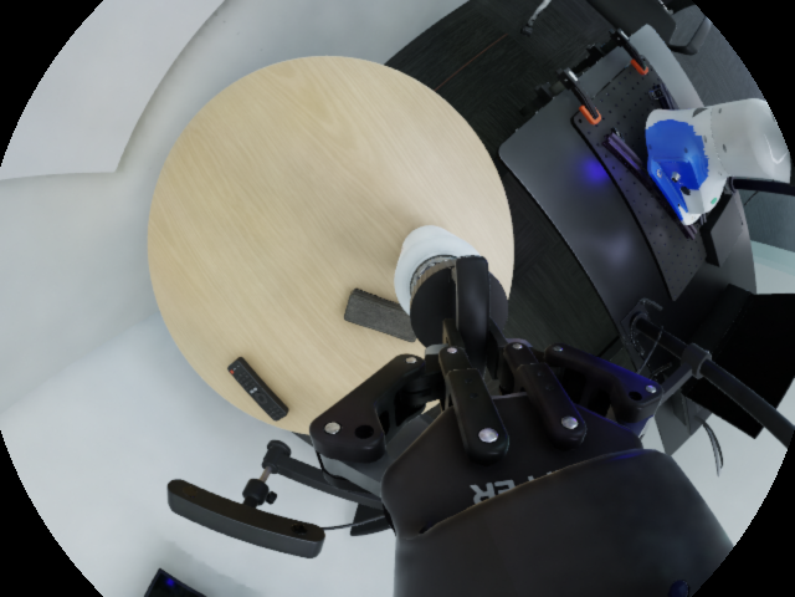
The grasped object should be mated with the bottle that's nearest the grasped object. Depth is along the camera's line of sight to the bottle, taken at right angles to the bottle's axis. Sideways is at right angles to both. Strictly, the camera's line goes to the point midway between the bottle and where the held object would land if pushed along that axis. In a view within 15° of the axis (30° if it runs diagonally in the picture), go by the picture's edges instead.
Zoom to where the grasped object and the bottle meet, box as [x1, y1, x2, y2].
[380, 230, 530, 380]
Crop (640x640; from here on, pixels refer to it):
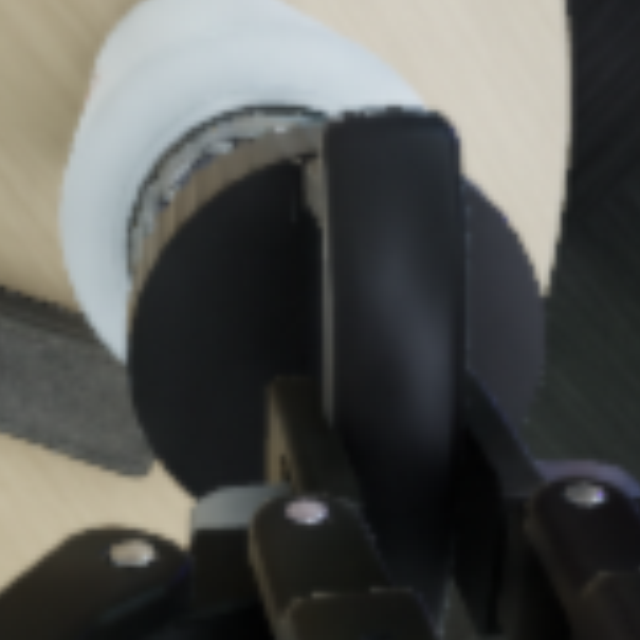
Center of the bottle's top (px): (280, 269)
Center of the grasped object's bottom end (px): (323, 313)
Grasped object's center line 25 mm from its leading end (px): (346, 371)
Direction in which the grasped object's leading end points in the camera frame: [0.04, -0.34, 0.94]
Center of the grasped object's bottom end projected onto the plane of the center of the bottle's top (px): (301, 265)

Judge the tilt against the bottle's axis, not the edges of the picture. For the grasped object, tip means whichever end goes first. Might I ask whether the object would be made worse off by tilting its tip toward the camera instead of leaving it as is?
Yes

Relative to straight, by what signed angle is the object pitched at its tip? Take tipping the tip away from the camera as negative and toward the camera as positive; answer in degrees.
+3°

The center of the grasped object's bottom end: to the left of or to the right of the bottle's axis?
Right

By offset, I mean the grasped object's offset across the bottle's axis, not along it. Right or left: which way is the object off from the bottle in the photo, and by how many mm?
Right, 4.0 mm
